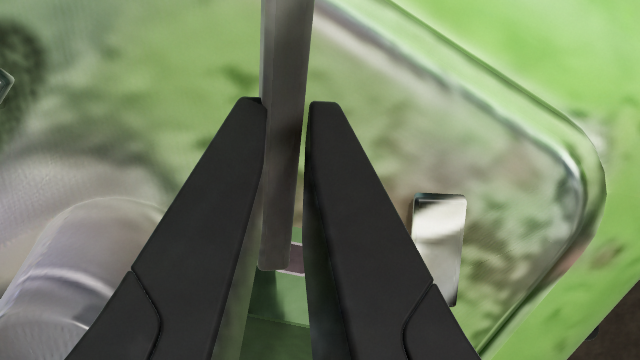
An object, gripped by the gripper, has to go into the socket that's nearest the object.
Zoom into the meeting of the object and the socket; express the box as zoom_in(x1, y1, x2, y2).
zoom_in(170, 100, 420, 350)
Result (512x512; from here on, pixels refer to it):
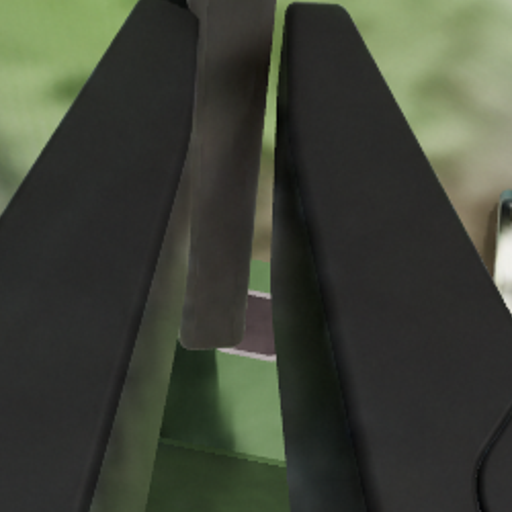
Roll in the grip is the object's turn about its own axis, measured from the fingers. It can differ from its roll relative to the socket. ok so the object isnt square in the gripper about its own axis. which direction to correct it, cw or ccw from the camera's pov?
cw
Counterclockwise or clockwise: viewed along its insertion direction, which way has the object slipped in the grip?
It has slipped counterclockwise in the grip.
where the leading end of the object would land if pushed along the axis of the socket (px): (201, 371)
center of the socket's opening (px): (253, 323)
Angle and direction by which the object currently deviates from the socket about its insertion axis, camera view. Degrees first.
15° counterclockwise
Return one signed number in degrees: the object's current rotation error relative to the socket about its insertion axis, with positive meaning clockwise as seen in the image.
-15
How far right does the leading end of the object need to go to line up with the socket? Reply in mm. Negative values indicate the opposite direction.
4
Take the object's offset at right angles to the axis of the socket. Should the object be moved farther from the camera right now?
Yes
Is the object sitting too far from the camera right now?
No
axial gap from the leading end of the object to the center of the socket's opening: 8 mm
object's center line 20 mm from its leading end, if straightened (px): (231, 197)
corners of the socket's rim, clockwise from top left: (225, 289), (290, 302), (281, 358), (214, 345)
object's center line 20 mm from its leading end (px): (217, 196)
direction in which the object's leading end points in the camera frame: [-0.09, 0.62, 0.78]
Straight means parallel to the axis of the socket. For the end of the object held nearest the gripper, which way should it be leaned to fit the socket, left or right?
right
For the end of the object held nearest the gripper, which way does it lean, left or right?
left
